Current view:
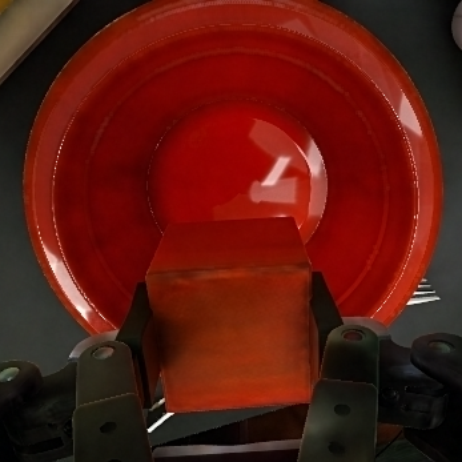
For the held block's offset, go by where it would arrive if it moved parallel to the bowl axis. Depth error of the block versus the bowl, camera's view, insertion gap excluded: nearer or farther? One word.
farther
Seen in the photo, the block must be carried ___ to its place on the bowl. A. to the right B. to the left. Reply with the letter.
A
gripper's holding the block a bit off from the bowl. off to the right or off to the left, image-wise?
to the left
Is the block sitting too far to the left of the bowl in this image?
Yes
